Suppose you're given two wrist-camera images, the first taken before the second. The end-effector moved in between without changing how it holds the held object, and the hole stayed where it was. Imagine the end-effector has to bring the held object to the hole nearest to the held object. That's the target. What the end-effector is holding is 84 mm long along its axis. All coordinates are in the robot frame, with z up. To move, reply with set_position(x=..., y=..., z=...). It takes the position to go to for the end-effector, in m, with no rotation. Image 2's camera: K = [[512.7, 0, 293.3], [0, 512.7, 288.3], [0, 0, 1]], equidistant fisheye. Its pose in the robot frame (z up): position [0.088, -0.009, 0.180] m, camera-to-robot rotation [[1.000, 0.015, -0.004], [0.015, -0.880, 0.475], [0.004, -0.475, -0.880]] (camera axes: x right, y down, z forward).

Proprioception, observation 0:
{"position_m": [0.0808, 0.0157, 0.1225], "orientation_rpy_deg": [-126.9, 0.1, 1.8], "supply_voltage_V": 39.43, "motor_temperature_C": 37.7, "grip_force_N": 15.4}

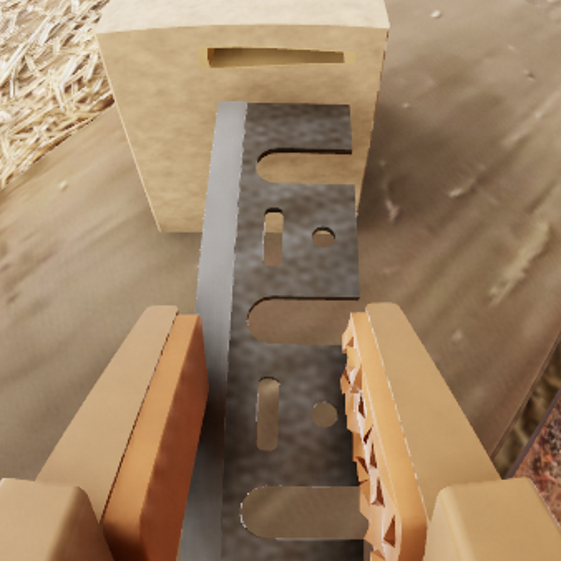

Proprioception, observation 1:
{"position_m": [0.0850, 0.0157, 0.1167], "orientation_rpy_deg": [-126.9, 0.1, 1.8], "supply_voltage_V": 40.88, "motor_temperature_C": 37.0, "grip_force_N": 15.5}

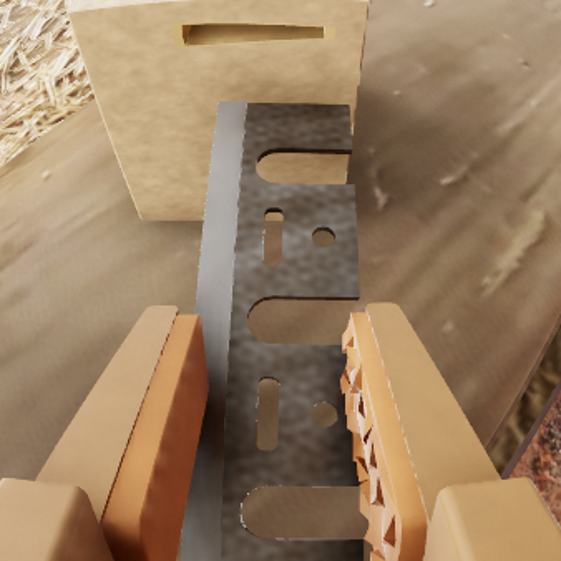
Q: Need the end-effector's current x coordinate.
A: 0.0850 m

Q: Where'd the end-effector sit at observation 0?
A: [0.0808, 0.0157, 0.1225]

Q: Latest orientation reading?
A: [-126.9, 0.1, 1.8]
